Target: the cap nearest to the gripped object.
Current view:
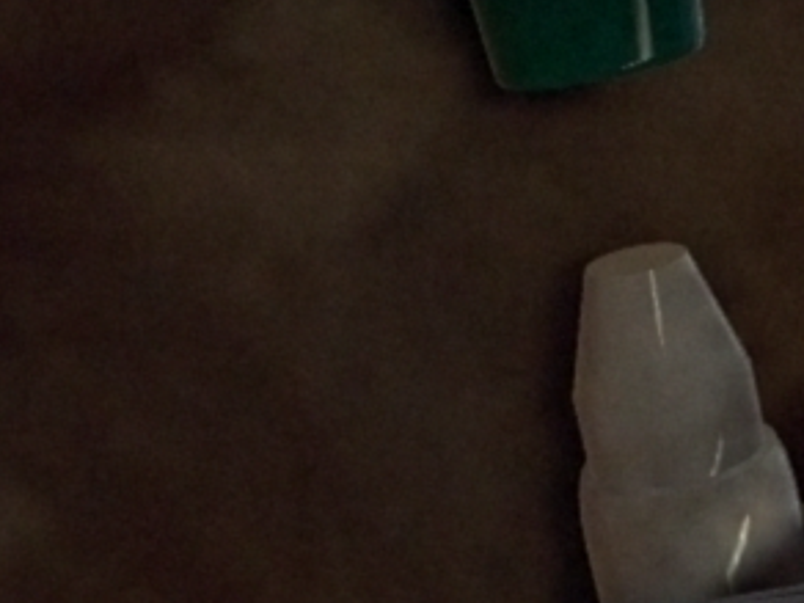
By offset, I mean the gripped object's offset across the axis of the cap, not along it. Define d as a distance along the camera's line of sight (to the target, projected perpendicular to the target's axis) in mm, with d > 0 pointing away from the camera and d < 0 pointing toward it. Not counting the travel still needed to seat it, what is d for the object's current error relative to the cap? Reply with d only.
-3
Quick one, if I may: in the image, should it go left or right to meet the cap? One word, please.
right
